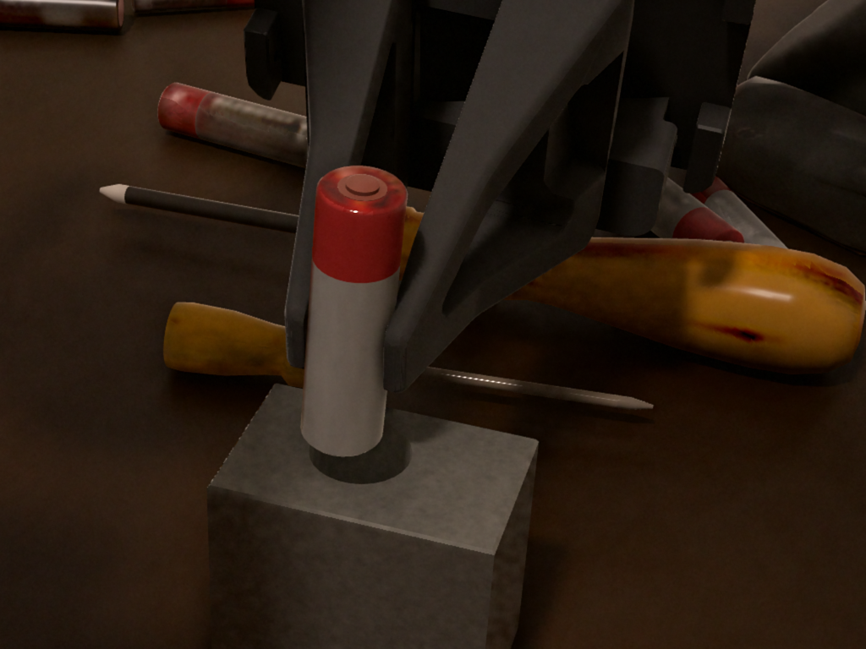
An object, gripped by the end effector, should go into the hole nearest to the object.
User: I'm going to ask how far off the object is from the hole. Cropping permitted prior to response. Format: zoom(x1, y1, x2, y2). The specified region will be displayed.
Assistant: zoom(170, 90, 630, 550)
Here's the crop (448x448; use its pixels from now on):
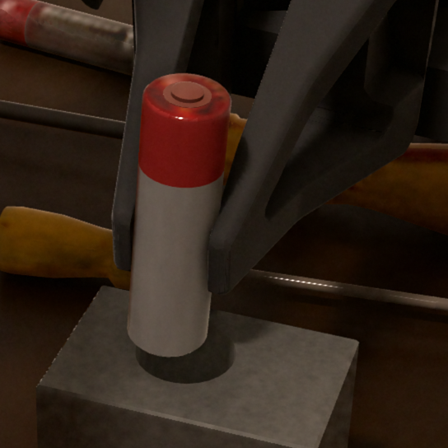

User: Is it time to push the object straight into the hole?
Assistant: No. Tilt the object's top 3 degrees left and 3 degrees away from the camera, pivoting on its bottom. Shift the object 3.4 mm right and 2.0 mm away from the camera. Then push it straight in.
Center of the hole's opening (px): (185, 351)
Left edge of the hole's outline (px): (134, 350)
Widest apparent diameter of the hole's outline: 101 px
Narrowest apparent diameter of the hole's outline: 62 px
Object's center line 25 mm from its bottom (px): (176, 218)
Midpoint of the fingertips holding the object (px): (168, 260)
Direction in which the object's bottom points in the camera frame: [-0.10, 0.80, 0.59]
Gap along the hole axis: 5.7 mm
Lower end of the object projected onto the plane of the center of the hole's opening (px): (166, 358)
